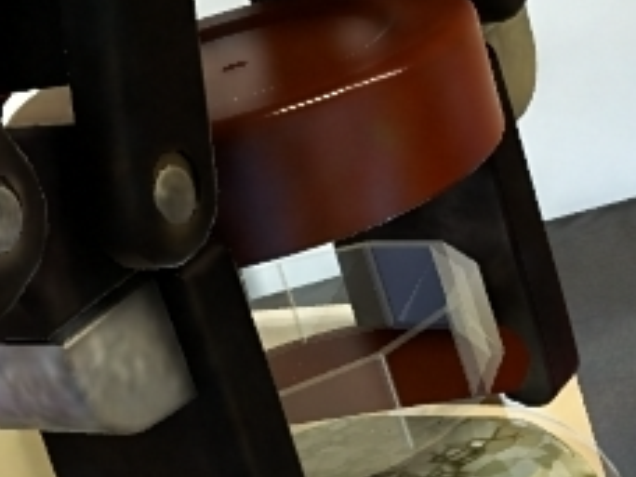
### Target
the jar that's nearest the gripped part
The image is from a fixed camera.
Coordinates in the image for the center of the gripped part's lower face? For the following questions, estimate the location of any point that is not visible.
(267, 182)
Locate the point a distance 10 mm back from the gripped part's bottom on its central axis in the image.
(237, 80)
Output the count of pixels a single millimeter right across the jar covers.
10.6
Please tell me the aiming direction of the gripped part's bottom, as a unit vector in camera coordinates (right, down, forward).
[0.28, 0.92, 0.26]
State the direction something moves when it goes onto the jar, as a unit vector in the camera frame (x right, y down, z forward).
[0.32, 0.92, 0.21]
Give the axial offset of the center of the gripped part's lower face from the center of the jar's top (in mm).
14.0
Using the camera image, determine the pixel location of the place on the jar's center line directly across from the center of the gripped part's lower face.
(231, 186)
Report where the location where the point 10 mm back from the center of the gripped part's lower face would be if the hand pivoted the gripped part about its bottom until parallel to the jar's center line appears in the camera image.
(233, 80)
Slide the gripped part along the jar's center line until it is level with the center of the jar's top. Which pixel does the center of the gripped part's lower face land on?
(313, 321)
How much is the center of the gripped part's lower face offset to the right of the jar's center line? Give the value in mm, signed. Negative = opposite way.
3.2
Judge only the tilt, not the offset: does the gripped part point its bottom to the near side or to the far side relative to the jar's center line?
far side
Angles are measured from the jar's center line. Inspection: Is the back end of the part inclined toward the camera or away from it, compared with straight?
The back end is inclined 3° toward the camera.
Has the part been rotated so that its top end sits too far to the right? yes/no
yes
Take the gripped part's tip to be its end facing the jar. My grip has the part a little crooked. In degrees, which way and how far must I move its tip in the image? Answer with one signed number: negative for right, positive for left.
-2°
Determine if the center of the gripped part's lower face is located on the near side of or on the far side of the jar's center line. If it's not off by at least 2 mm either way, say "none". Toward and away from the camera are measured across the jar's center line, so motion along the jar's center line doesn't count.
near side
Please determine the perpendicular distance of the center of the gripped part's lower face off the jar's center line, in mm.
4.5
